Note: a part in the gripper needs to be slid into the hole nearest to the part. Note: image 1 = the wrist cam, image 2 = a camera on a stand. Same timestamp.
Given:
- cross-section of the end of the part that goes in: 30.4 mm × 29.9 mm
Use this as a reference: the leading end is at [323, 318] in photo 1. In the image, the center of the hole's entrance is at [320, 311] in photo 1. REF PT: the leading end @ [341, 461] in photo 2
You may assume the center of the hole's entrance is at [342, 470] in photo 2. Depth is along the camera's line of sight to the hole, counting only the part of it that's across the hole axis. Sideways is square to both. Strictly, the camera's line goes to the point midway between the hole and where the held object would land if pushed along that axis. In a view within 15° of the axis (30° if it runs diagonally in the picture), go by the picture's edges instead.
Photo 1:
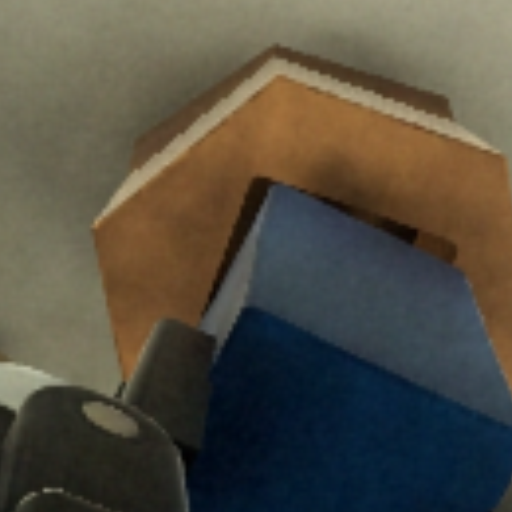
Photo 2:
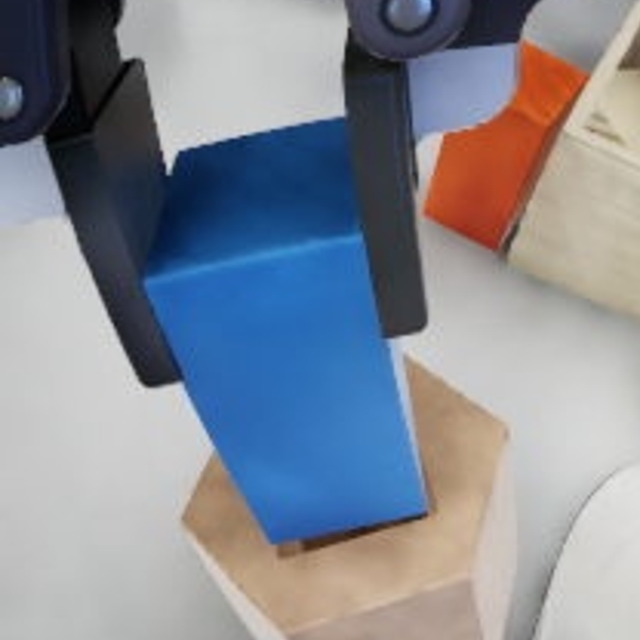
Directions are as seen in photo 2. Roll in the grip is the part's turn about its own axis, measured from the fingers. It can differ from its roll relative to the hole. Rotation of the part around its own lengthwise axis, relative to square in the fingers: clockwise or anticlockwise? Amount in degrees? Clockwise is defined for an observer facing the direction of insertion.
0.2 deg clockwise
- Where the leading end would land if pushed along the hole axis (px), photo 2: [344, 470]
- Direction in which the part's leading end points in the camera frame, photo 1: [-0.03, 0.00, 1.00]
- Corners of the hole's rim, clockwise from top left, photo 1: [254, 170], [462, 244], [384, 442], [179, 374]
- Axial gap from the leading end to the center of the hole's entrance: 2.6 mm
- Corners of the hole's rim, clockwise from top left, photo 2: [258, 430], [402, 391], [439, 513], [277, 562]

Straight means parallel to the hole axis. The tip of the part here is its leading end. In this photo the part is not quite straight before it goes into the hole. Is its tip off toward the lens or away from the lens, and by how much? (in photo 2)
Away from the lens, 2.8°
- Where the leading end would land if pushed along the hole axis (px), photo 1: [322, 314]
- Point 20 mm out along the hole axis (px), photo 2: [319, 394]
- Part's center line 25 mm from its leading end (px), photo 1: [322, 379]

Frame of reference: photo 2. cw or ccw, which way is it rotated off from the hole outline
cw

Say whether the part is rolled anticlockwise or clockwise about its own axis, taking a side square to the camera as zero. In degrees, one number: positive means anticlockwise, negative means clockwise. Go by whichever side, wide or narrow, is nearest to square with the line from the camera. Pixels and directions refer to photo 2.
-13.5
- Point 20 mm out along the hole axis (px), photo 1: [328, 351]

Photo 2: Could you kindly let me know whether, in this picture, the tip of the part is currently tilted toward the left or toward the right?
The tip is tilted toward the right.

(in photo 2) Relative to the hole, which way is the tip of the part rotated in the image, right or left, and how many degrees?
Right, 2.5 degrees

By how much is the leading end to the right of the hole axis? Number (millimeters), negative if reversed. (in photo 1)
0.3
